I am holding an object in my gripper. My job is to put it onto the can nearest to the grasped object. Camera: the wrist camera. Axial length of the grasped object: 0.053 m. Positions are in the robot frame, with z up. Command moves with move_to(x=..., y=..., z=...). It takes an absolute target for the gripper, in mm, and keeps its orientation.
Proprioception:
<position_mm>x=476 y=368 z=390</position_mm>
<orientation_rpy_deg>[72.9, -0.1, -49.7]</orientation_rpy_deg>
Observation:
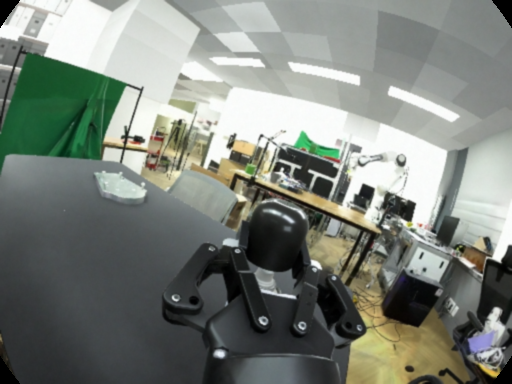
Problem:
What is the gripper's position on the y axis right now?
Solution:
368 mm
